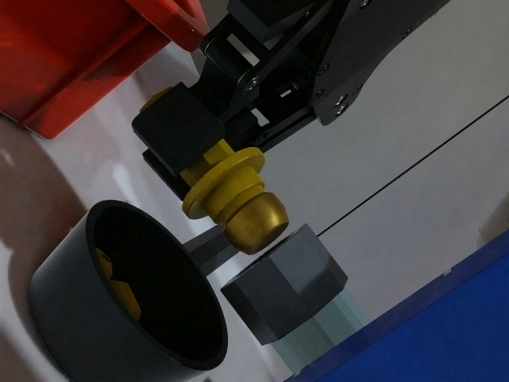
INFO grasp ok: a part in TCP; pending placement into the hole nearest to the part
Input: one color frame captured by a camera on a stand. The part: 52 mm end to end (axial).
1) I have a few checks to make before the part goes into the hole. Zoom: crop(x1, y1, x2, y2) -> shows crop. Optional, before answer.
crop(170, 120, 400, 350)
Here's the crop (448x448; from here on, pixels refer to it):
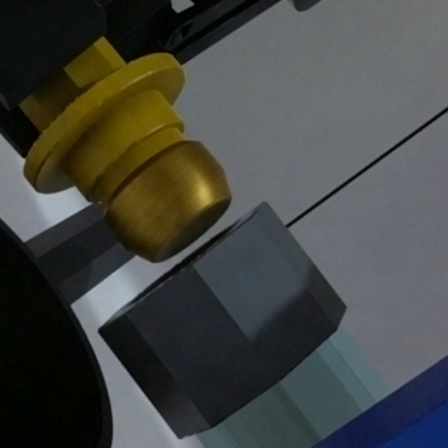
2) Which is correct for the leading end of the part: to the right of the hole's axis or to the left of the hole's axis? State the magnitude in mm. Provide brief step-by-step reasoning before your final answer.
Leading end at (193, 231), hole at (181, 264)
Gap along the axis ≈ 3.1 mm
Pushed straight in, it lands at (206, 248)
Its miss has a component of 29.5 px to the right
Scale that way ≈ 6.93 px/mm
Offset = 29.5 / 6.93 = 4.3 mm
=> 4.3 mm right
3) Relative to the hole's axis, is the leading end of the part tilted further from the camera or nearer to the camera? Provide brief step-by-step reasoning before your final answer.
If it were straight, the part would be seen about 88° from end-on
It's seen about 101° from end-on
Its rear end leans 101 - 88 = 13° further from the camera, so its leading end points nearer to the camera
=> Nearer
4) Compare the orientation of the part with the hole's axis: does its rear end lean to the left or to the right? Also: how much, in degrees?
2° left
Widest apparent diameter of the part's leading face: 112 px
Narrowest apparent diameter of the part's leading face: 22 px
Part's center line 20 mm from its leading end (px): (107, 127)
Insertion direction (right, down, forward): [0.61, 0.80, -0.03]
